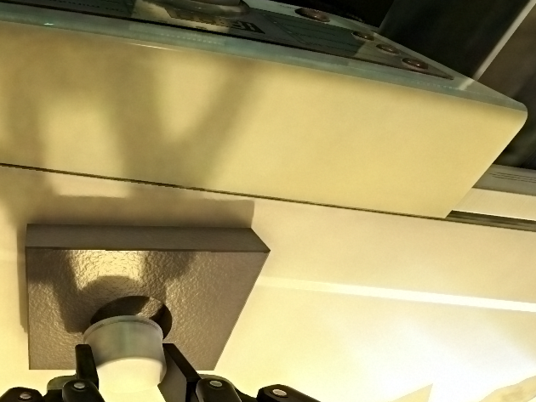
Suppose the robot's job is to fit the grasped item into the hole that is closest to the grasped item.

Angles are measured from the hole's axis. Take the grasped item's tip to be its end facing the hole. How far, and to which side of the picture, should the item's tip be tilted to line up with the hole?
4° to the left
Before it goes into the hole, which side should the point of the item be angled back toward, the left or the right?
It should be angled back toward the left.
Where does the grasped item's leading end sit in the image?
(121, 337)
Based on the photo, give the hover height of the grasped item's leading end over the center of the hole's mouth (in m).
0.006 m
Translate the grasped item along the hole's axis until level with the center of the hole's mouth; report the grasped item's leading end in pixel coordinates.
(120, 328)
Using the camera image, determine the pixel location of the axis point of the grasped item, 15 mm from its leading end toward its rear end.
(125, 366)
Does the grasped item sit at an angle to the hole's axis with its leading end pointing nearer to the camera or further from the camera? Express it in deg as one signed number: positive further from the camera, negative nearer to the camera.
-11
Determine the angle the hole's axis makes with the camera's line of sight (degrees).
46°
